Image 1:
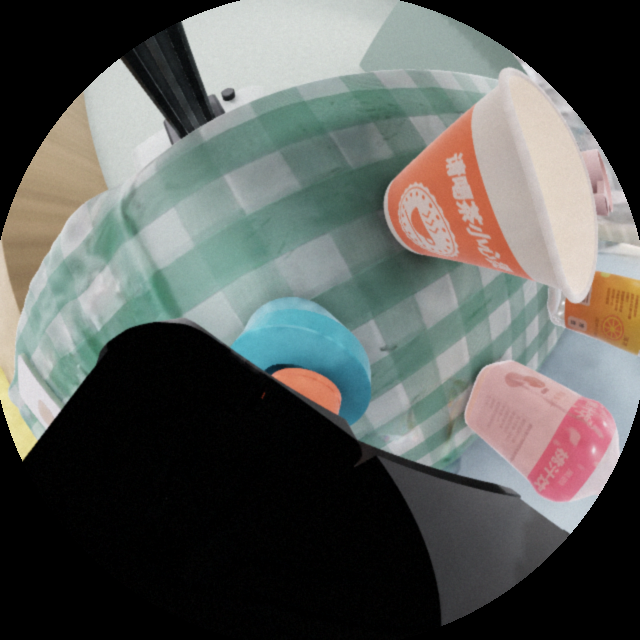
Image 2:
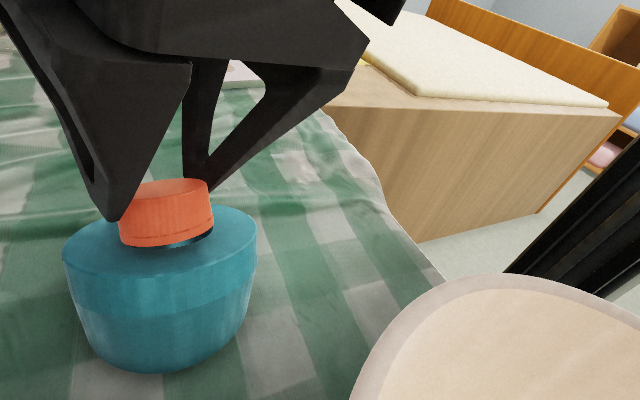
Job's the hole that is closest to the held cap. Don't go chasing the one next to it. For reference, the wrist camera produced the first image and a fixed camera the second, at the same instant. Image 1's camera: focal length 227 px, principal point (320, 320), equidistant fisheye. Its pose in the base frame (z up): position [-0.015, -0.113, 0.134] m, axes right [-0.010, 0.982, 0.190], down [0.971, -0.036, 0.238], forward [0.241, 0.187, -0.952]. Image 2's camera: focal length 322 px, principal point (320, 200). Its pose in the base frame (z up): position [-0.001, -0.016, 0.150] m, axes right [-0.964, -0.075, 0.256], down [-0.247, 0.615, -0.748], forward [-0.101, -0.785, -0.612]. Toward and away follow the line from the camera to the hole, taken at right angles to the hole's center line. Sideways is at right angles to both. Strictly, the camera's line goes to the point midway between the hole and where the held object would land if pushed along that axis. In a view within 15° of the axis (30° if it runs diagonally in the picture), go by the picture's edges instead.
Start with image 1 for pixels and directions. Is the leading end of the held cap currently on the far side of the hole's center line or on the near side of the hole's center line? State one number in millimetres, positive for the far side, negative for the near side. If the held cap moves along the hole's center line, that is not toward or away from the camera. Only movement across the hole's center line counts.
-4.4
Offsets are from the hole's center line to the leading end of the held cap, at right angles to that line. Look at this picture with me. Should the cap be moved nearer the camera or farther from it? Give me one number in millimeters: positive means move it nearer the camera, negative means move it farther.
-4.4 mm
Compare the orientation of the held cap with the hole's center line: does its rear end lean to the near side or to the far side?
Far side
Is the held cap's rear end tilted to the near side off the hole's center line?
No
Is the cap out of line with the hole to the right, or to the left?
right
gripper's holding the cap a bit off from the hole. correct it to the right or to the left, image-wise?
to the left
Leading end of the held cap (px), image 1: (303, 395)
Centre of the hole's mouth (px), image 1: (293, 392)
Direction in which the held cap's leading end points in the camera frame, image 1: [0.18, -0.53, 0.83]
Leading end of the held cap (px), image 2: (169, 228)
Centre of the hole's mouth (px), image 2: (169, 230)
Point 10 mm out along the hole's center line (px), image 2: (167, 207)
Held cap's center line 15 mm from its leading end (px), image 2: (162, 191)
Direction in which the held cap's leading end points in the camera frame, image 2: [0.05, 0.96, 0.29]
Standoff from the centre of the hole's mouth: 3.5 mm
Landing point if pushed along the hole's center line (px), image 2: (170, 236)
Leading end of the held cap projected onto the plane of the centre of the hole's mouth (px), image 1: (305, 389)
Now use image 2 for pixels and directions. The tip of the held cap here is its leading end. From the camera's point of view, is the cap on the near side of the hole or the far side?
The near side.
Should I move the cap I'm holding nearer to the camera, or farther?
I should move it farther.
